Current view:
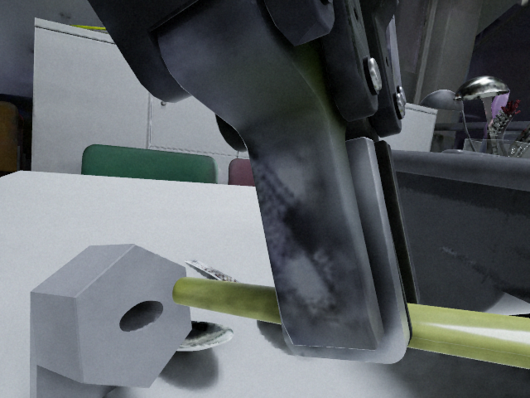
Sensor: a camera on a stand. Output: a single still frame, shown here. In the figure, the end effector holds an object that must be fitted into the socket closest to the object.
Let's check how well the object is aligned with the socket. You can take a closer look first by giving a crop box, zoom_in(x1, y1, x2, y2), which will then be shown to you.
zoom_in(40, 170, 260, 390)
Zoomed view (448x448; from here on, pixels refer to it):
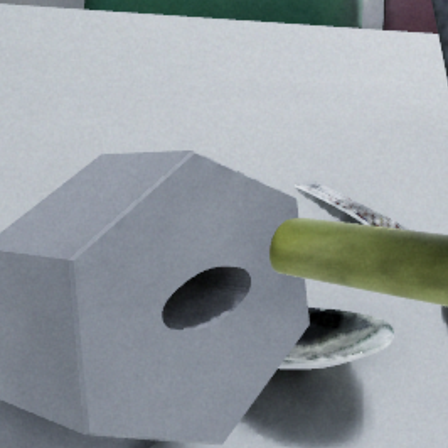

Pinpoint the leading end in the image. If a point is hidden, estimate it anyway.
(289, 243)

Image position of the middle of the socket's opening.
(209, 297)

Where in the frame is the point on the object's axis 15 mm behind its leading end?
(379, 257)

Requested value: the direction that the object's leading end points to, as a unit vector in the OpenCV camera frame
[-0.87, 0.02, 0.50]

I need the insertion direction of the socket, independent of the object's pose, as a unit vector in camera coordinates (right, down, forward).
[-0.82, 0.10, 0.56]

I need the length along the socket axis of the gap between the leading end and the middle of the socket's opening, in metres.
0.0201

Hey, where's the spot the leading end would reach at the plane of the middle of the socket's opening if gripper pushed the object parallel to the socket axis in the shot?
(198, 236)

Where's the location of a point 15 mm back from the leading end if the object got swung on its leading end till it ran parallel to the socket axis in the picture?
(372, 250)

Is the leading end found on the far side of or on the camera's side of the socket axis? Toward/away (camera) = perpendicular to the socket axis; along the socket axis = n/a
Camera's side

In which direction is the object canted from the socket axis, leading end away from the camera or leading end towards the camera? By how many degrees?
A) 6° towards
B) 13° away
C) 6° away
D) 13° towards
A

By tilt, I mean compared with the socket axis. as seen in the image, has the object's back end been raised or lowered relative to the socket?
it's been lowered.

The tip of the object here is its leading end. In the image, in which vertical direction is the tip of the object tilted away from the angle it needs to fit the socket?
Up

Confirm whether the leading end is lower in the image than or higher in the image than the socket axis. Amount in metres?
0.0084 m higher

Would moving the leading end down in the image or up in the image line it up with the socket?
Down
